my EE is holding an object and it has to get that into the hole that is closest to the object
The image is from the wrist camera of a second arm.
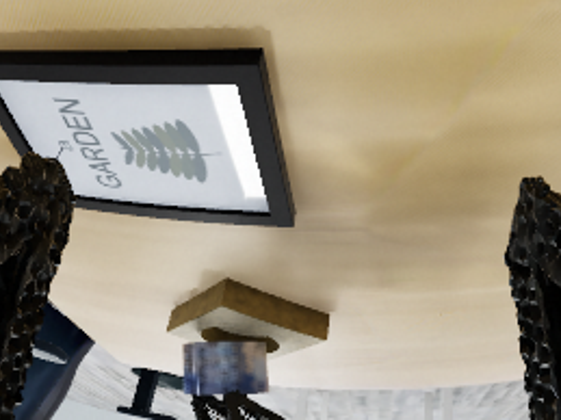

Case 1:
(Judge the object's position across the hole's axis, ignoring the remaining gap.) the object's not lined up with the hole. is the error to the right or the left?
to the left
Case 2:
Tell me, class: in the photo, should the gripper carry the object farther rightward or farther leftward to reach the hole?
It should carry it farther rightward.
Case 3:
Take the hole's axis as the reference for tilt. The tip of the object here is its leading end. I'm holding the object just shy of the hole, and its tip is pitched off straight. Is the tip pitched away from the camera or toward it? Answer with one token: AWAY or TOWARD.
TOWARD
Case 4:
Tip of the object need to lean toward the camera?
No
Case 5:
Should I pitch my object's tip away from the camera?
Yes.
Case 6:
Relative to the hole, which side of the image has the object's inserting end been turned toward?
Left
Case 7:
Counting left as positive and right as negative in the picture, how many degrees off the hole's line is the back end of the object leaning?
-12.9°
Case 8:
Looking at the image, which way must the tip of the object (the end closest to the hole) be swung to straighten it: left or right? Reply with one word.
right
